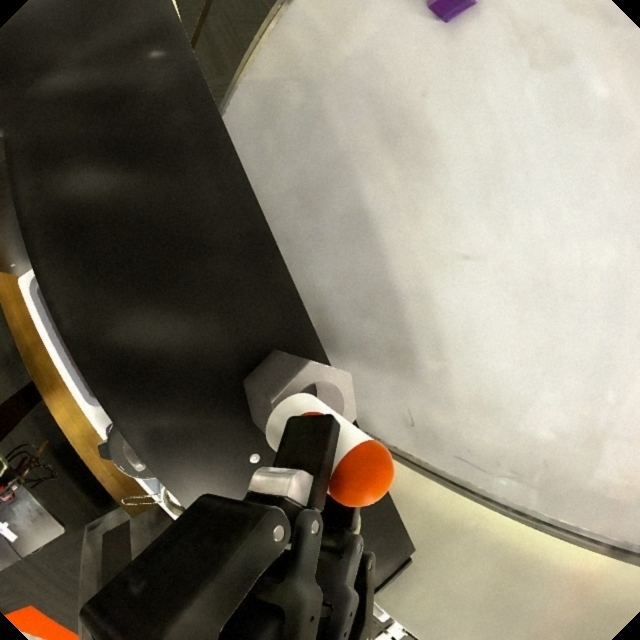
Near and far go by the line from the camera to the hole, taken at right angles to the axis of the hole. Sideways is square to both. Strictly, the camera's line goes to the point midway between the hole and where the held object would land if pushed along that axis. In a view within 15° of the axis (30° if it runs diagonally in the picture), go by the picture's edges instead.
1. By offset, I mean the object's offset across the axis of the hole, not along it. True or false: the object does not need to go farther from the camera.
False

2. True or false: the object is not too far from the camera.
True

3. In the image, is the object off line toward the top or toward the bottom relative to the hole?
Toward the bottom

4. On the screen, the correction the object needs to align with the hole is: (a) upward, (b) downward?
(a) upward

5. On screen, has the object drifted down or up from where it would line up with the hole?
Down

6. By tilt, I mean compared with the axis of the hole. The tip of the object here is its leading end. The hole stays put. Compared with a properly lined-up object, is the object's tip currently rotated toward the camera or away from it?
The tip is rotated 10° toward the camera.

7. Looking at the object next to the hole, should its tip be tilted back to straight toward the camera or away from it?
Its tip should be tilted back away from the camera.

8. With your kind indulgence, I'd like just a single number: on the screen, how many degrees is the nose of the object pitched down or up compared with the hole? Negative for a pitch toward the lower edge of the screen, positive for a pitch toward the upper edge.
+3°

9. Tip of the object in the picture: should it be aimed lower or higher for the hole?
lower

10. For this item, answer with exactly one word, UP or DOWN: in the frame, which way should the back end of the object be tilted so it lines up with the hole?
UP
